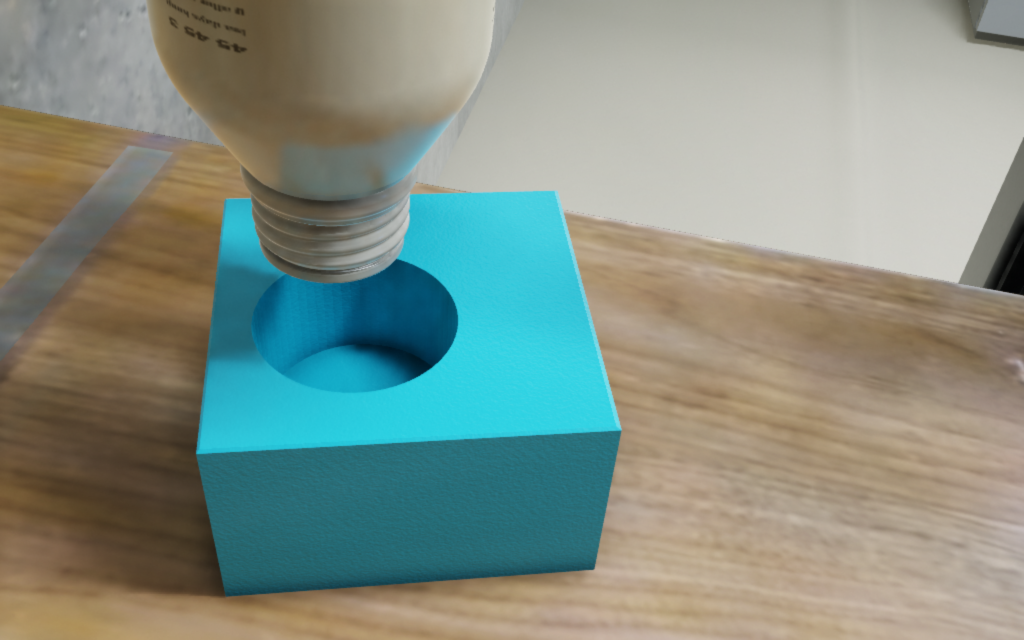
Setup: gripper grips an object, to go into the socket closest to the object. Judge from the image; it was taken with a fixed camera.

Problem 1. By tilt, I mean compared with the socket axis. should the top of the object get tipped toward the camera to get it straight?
yes

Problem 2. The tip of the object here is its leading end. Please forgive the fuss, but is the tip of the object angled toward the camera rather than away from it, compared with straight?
Yes

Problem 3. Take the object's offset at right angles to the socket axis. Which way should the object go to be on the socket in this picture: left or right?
right

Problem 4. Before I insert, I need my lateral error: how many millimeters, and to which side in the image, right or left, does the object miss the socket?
5 mm, left

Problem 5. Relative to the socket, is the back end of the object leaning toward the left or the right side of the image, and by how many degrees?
Toward the right side, 2 degrees

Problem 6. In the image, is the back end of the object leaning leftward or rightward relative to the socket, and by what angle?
Rightward, 2°

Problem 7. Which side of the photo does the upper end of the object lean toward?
The right.

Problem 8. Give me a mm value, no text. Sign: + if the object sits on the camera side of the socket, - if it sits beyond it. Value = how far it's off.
1

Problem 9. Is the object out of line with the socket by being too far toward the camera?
Yes
